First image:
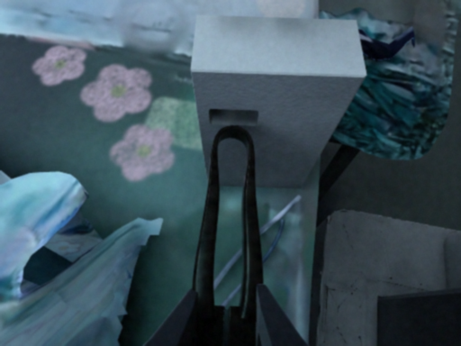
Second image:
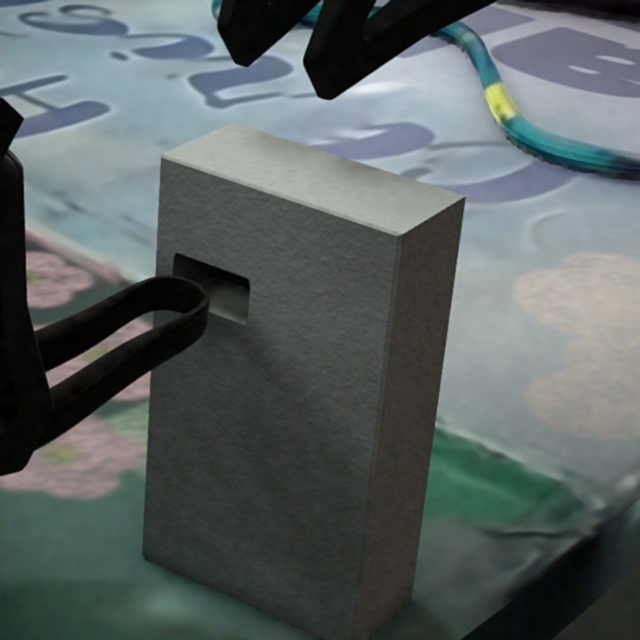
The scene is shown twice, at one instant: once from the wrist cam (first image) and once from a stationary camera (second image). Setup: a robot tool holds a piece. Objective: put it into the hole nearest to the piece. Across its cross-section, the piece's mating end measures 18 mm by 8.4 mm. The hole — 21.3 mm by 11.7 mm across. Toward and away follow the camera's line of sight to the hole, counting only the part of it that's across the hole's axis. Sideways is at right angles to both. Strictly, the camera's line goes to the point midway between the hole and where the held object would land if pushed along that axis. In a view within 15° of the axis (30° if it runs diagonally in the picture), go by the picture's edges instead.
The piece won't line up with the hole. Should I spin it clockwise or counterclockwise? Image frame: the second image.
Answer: Spin it 6.1° counterclockwise.
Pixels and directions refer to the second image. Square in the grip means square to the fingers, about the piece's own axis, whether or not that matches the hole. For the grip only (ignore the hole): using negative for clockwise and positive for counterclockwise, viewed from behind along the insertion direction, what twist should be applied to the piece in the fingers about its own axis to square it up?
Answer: 6.8°
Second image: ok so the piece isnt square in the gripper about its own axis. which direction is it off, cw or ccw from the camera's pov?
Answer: cw
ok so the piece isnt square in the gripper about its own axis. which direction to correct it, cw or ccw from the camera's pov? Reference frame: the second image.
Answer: ccw
